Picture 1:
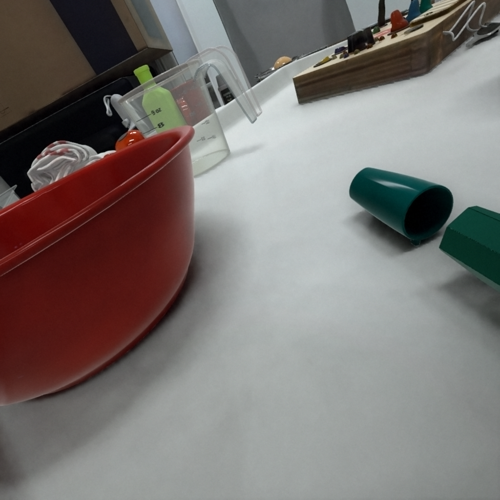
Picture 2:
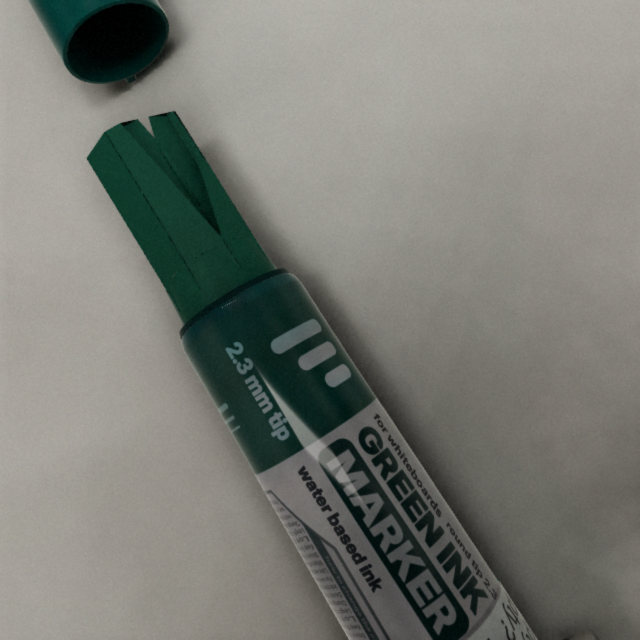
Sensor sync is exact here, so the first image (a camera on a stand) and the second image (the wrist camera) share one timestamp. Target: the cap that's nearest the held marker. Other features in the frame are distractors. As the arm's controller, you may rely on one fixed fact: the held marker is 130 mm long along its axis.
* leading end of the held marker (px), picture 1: [466, 232]
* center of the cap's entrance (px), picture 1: [427, 214]
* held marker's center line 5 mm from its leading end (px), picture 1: [485, 242]
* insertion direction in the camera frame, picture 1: [-0.24, -0.46, 0.85]
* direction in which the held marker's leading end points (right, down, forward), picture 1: [-0.26, -0.51, 0.82]
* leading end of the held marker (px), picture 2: [135, 142]
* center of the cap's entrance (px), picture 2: [117, 44]
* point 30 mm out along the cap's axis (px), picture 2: [209, 199]
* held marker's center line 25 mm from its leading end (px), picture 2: [221, 282]
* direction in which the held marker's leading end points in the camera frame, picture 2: [-0.53, -0.84, 0.08]
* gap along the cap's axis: 17.6 mm
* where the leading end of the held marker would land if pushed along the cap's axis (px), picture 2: [81, 50]
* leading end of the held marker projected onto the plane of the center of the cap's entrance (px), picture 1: [414, 208]
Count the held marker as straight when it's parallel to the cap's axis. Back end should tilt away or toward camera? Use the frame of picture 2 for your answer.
toward
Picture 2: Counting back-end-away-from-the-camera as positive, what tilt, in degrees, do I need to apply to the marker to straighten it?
-3 degrees
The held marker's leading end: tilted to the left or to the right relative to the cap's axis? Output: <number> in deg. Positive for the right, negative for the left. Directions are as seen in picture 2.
-1
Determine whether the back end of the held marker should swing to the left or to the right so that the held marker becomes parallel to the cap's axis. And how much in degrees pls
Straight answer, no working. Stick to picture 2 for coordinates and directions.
left, 1°
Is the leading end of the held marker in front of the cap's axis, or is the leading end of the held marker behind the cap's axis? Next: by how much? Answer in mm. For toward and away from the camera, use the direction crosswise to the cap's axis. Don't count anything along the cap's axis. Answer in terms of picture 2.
in front, 2.9 mm
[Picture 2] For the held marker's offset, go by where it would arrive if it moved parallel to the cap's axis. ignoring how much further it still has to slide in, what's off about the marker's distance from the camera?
it's too close
